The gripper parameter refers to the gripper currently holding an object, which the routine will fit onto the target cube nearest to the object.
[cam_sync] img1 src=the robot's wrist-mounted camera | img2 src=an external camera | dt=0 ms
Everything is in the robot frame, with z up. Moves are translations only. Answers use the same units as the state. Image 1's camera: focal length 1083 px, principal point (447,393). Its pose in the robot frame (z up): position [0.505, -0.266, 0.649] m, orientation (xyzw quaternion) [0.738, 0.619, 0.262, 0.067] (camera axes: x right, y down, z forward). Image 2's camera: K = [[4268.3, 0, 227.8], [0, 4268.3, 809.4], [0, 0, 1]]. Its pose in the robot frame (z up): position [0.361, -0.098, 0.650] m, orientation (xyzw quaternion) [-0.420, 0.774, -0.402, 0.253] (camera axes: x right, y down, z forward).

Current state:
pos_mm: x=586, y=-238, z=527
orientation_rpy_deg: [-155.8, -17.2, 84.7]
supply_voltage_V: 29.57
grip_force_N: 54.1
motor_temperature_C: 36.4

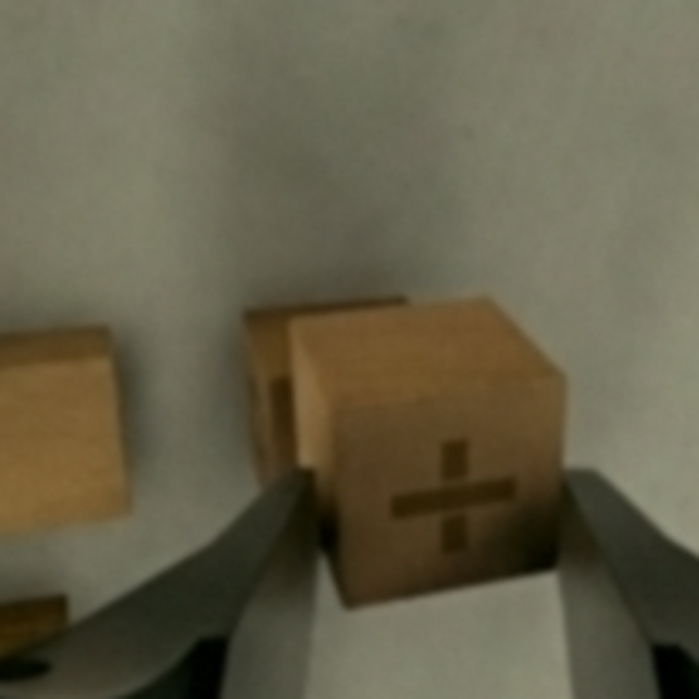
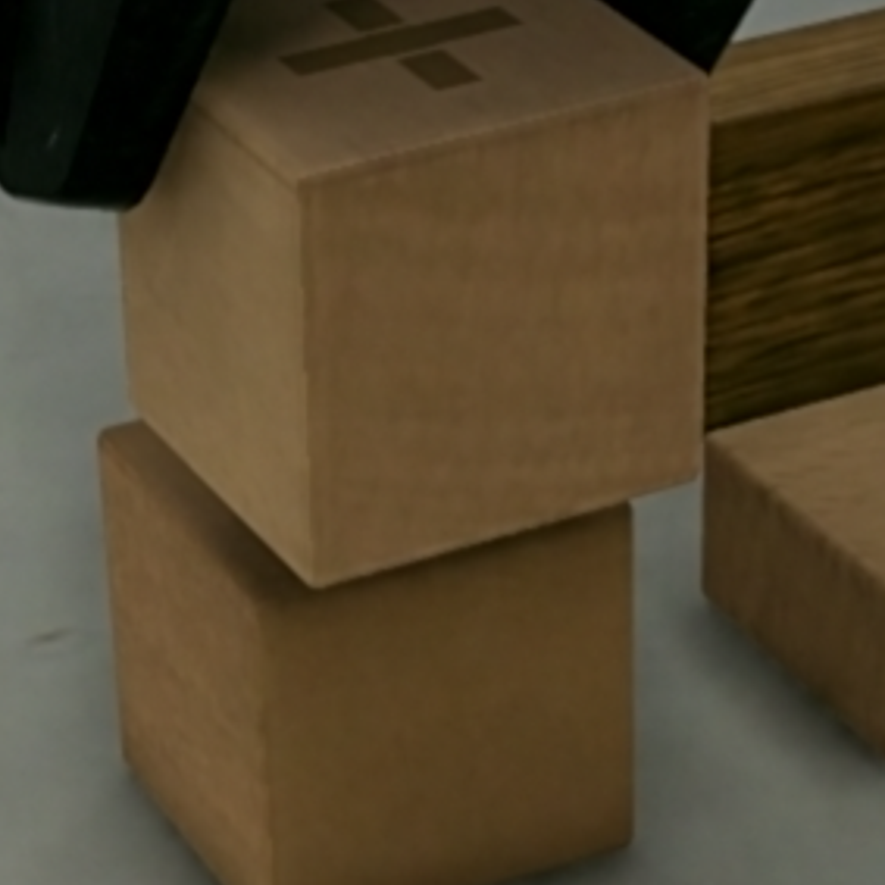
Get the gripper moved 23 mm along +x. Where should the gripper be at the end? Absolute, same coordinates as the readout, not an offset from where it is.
x=609, y=-238, z=527
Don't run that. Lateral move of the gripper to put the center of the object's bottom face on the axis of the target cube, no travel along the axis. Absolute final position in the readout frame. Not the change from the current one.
x=599, y=-242, z=527
